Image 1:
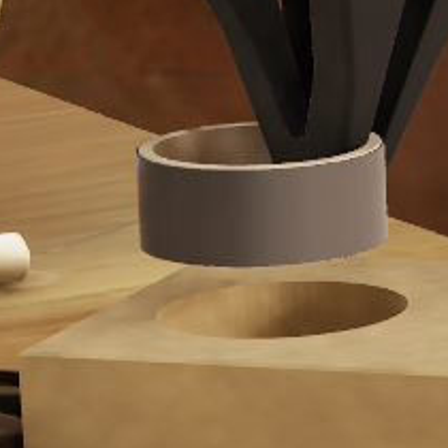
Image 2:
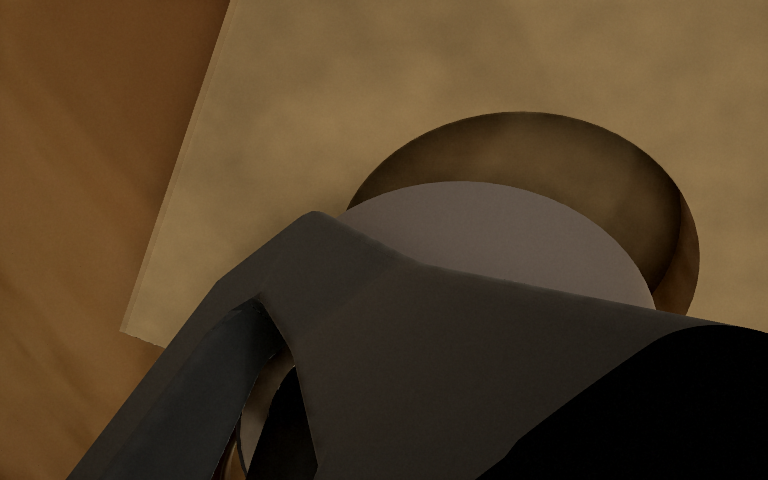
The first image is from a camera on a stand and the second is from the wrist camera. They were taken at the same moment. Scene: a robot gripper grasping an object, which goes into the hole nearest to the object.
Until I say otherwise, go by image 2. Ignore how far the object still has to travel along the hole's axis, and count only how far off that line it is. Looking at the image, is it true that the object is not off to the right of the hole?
Yes
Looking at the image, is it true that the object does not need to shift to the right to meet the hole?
No
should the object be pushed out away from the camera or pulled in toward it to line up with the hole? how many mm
pulled in toward the camera, 2.2 mm
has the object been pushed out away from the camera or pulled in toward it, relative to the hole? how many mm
pushed out away from the camera, 2.2 mm
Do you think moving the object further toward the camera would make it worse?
No
